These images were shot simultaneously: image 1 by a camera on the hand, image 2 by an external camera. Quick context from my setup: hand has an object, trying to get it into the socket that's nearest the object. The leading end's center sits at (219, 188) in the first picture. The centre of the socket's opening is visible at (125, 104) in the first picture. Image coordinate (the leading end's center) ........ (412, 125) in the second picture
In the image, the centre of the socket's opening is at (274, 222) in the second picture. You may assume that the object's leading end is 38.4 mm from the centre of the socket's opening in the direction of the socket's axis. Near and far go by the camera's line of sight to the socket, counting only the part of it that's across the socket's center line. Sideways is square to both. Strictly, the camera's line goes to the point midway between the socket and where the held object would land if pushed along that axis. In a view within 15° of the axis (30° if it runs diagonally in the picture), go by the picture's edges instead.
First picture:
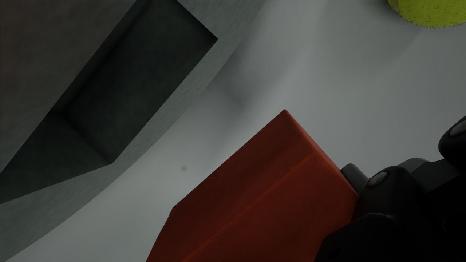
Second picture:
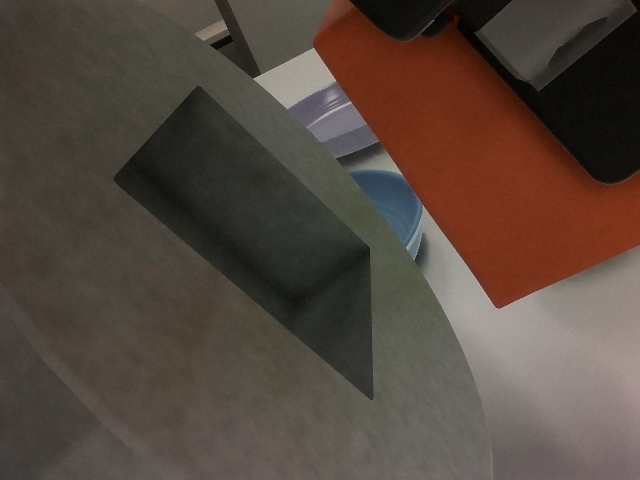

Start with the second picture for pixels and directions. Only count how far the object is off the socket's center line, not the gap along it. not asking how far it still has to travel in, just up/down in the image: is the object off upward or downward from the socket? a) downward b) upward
a
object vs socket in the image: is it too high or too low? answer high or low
low
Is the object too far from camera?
Yes
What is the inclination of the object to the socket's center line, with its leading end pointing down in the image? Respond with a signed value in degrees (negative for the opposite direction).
-10
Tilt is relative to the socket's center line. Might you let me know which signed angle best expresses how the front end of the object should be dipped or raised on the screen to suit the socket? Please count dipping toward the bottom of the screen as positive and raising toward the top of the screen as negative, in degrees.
+10°
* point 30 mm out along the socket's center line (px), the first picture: (197, 172)
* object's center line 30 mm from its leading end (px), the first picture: (283, 253)
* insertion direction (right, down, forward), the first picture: [-0.73, -0.68, 0.05]
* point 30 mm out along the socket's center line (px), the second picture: (369, 136)
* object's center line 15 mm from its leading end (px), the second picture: (475, 87)
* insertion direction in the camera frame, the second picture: [-0.71, 0.61, 0.36]
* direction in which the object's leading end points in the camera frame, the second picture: [-0.80, 0.45, 0.39]
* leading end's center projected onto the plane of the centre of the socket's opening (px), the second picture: (288, 235)
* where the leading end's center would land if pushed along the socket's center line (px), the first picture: (131, 104)
